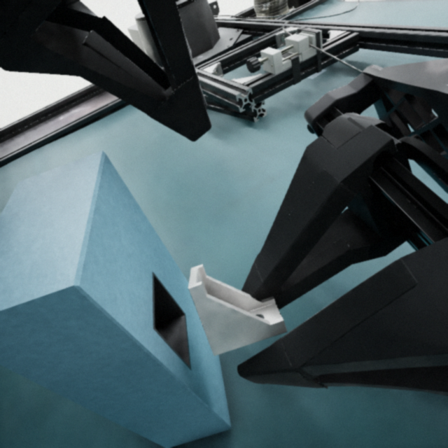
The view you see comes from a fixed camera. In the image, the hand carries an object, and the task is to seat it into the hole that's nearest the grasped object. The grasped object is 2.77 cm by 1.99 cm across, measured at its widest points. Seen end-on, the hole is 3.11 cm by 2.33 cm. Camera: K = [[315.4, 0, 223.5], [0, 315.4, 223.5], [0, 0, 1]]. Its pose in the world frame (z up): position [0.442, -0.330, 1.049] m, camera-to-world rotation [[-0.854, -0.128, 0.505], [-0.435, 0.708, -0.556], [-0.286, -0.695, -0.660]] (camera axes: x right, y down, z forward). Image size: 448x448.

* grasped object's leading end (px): (201, 309)
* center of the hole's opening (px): (172, 321)
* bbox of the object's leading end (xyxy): [187, 267, 213, 356]
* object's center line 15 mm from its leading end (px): (239, 297)
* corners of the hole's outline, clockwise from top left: (153, 273), (184, 314), (189, 366), (155, 329)
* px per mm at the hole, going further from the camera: 0.8
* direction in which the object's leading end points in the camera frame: [-0.95, 0.31, 0.03]
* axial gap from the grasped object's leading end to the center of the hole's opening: 12 mm
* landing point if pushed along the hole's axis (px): (171, 319)
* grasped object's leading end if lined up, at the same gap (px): (202, 311)
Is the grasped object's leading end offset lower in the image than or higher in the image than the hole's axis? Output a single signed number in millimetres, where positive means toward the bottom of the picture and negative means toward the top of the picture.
-1
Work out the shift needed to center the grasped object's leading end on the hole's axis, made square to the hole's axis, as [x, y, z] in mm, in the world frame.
[-0.3, 0.4, -0.3]
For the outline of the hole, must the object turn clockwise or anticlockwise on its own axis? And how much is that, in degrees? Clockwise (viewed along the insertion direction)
28° anticlockwise
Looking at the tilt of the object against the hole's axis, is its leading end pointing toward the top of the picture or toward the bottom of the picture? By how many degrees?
1° up
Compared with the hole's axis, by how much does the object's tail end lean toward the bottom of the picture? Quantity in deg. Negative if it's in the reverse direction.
+1
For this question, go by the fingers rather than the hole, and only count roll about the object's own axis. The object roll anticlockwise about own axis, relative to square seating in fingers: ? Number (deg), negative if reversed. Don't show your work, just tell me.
-29
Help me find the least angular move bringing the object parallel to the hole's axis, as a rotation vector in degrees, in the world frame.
[-1, 2, -1]
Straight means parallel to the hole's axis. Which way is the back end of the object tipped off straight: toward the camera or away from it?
The back end is tipped away from the camera.
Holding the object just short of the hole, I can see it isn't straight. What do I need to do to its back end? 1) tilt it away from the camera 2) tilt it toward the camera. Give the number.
2
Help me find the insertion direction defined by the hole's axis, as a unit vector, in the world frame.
[0.79, 0.61, 0.00]
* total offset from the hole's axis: 1 mm
